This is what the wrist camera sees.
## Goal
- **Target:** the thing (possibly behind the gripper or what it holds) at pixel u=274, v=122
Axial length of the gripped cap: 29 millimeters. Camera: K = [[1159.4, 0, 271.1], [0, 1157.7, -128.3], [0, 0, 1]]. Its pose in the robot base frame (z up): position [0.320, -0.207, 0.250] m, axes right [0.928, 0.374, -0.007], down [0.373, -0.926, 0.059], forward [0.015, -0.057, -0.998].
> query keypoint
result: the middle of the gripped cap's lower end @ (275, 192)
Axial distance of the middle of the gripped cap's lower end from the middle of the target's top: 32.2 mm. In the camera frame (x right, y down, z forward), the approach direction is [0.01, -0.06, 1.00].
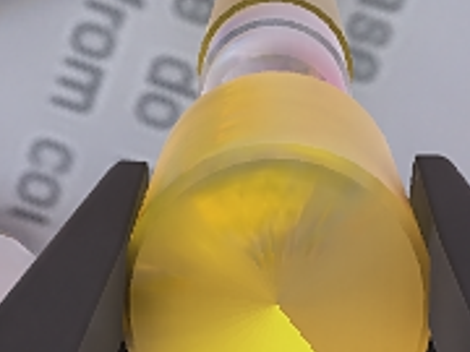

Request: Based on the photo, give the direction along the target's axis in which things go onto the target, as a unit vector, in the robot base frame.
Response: [0.00, 0.00, -1.00]
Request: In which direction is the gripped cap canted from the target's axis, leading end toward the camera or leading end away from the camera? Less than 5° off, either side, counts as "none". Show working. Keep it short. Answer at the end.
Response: If it were straight, the gripped cap would be seen about 19° from end-on
It's seen about 17° from end-on
Its rear end leans 19 - 17 = 2° toward the camera, so its leading end points away from the camera
Final answer: none
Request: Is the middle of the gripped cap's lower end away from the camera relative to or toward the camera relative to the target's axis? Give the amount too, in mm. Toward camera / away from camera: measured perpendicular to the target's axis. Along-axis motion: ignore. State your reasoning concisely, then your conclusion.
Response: Leading end at (275, 192), target at (274, 122)
Gap along the axis ≈ 32.2 mm
Pushed straight on, it lands at (276, 111)
Its miss has a component of 11.2 px toward the camera
Scale that way ≈ 7.38 px/mm
Offset = 11.2 / 7.38 = 1.5 mm
Final answer: Toward, 1.5 mm
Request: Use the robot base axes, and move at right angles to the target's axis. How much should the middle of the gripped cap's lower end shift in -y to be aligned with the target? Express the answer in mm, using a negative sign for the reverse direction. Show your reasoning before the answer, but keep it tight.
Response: Move right ≈ -0.3 mm, along [0.93, 0.36, 0.00]
Move away from the camera ≈ 1.5 mm, along [0.36, -0.93, 0.00]
y: -0.3 × 0.36 + 1.5 × -0.93 = -1.5 mm
Final answer: 1.5
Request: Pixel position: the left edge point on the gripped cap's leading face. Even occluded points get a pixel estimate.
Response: (153, 190)
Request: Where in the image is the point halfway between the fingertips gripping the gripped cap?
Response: (277, 208)
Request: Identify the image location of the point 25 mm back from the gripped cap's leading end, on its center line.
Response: (276, 284)
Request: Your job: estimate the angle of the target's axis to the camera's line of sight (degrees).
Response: 16°
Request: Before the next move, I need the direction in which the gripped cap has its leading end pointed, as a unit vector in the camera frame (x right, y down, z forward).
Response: [0.00, -0.03, 1.00]
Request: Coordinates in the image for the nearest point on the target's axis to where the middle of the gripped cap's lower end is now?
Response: (272, 206)
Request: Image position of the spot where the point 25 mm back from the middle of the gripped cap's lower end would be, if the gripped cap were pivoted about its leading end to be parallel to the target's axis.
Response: (274, 291)
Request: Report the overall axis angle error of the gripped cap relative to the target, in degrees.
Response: 1°
